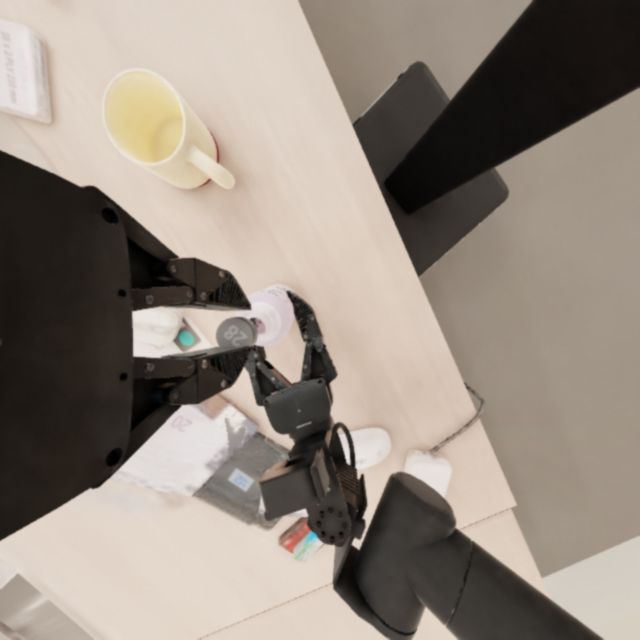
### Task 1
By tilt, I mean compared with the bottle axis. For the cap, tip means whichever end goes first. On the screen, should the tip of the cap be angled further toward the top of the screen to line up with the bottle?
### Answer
Yes
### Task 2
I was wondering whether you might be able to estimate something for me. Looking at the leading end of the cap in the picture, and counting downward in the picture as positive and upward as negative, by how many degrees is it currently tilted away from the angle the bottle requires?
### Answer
+14°
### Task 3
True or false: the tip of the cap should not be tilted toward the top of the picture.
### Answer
False
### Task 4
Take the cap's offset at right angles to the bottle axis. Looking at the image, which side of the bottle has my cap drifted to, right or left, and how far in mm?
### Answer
Left, 6.6 mm
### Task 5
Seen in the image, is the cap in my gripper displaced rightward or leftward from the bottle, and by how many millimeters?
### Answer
Leftward, 6.6 mm
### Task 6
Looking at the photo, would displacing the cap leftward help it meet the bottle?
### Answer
No
